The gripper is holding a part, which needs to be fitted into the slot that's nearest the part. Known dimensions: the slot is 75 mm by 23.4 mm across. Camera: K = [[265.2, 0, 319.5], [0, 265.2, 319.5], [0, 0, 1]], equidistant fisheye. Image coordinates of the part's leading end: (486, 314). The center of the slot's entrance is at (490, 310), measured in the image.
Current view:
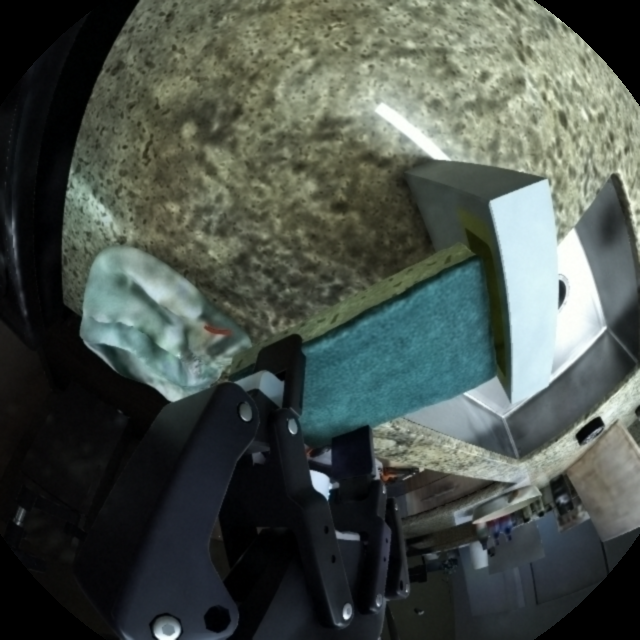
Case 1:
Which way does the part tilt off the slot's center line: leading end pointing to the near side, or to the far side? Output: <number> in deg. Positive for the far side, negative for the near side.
2
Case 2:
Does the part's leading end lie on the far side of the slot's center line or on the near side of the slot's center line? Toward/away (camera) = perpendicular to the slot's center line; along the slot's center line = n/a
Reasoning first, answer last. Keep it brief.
Leading end at (486, 314), slot at (490, 310)
Gap along the axis ≈ 2.0 mm
Pushed straight in, it lands at (489, 312)
Its miss has a component of 1.8 px to the far side
Scale that way ≈ 0.57 px/mm
Offset = 1.8 / 0.57 = 3.2 mm
Final answer: far side
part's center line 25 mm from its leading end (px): (439, 338)
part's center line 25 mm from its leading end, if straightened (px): (437, 335)
